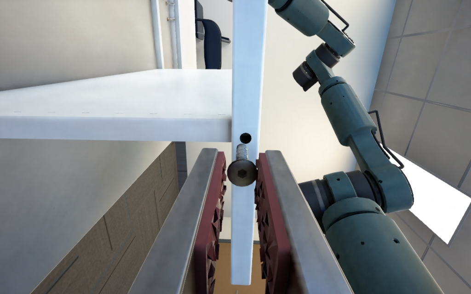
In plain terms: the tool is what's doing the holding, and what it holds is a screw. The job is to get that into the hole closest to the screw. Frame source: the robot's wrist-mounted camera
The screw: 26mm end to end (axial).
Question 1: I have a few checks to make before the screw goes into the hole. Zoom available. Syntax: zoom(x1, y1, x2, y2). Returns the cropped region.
zoom(190, 90, 290, 190)
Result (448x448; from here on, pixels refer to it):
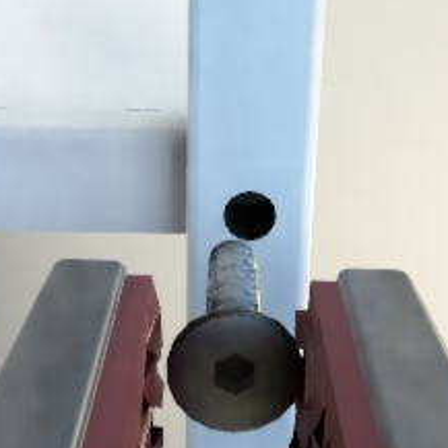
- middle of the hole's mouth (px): [249, 216]
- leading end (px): [232, 260]
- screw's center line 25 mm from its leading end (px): [234, 369]
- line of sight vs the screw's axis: 19°
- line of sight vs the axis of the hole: 21°
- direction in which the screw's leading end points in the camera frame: [0.02, -0.33, 0.94]
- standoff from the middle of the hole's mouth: 20.0 mm
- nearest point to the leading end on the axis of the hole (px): [251, 285]
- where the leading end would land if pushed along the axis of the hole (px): [233, 194]
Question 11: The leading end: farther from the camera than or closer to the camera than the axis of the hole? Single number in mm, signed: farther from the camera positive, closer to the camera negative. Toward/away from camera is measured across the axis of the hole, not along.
-2.9
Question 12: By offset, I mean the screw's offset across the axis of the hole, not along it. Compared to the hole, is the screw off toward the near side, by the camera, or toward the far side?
Toward the near side, 2.9 mm.
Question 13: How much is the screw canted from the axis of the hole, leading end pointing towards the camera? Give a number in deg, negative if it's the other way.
-4
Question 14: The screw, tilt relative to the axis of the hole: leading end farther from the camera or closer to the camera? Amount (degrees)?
farther, 4°
